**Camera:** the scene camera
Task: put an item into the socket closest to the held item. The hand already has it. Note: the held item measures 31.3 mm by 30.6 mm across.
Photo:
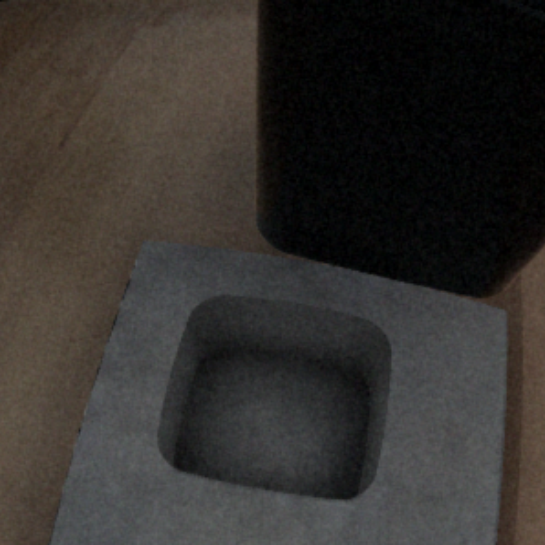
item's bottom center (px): [395, 181]
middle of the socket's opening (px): [279, 388]
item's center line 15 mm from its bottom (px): [425, 98]
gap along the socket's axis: 30.4 mm
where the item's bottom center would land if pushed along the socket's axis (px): [355, 312]
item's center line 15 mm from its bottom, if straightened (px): [423, 86]
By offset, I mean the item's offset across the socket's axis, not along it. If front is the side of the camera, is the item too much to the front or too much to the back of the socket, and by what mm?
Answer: Too much to the back, 17.1 mm.
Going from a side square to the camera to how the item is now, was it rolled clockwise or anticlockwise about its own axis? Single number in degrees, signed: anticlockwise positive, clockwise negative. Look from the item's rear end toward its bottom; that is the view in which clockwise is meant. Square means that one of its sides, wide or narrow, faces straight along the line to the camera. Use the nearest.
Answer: 8.8
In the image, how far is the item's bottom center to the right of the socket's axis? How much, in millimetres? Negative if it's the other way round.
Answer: 9.0
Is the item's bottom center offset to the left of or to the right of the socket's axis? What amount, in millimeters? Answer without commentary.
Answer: 9.0 mm right
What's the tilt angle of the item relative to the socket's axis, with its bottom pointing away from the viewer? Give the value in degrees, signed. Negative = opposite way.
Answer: 8.6
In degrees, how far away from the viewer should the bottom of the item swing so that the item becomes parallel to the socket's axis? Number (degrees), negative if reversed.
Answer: -8.6
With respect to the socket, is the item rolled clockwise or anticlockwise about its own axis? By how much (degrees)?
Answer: 0.1° anticlockwise
